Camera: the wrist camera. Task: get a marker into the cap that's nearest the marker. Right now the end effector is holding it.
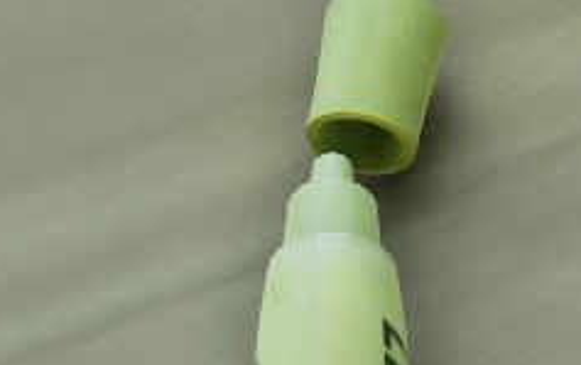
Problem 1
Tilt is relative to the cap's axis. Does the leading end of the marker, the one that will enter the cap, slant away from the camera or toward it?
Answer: away

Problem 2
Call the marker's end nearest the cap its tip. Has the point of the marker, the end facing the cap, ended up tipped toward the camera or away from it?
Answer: Away from it

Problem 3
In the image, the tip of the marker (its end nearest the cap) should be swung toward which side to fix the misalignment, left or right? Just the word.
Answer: right

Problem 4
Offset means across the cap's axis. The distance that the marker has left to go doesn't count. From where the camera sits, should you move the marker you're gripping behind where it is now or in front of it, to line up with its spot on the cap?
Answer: Behind

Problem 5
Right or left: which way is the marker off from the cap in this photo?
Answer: It's off to the left.
